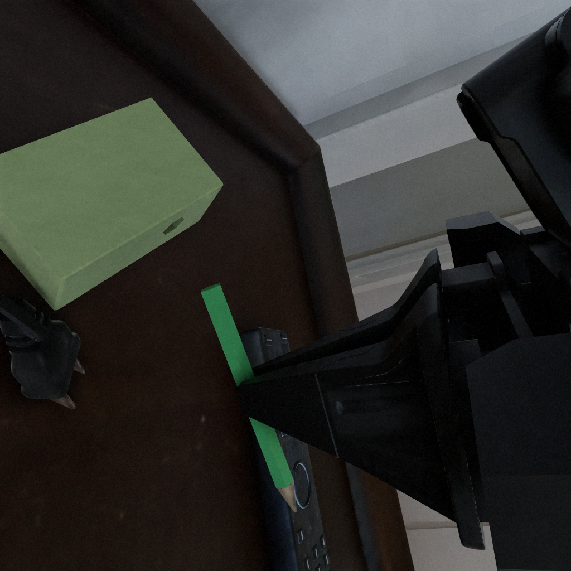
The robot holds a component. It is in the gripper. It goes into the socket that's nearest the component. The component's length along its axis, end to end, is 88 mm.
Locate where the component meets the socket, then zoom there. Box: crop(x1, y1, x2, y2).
crop(120, 190, 310, 380)
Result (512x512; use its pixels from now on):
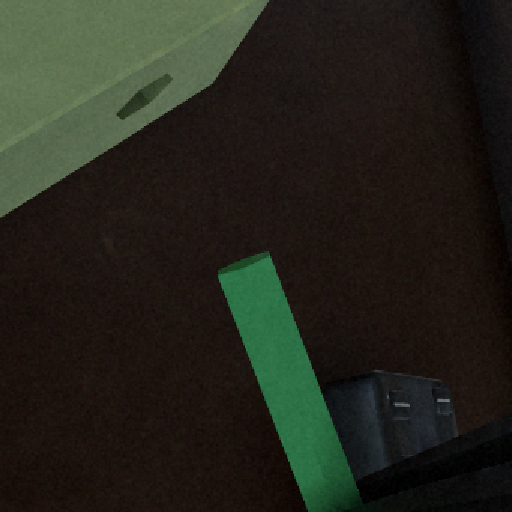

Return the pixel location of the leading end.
(243, 262)

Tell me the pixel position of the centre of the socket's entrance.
(144, 96)

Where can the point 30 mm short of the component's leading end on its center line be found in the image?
(326, 481)

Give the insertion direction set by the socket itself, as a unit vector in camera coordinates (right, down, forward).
[-0.64, -0.77, -0.04]

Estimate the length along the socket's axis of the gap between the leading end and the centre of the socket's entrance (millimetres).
21 mm

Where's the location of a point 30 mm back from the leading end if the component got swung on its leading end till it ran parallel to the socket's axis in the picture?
(399, 448)

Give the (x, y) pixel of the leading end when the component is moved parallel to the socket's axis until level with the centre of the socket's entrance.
(133, 132)

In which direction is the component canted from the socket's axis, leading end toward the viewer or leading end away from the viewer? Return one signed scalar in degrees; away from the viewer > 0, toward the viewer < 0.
-11

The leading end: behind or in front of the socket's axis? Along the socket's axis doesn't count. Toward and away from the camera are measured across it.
Behind

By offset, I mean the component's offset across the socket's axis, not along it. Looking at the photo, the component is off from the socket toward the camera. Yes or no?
No

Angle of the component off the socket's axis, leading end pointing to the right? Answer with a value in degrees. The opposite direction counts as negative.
+19

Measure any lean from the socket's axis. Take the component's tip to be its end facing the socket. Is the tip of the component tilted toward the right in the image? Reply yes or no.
yes

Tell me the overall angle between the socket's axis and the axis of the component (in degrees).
22°
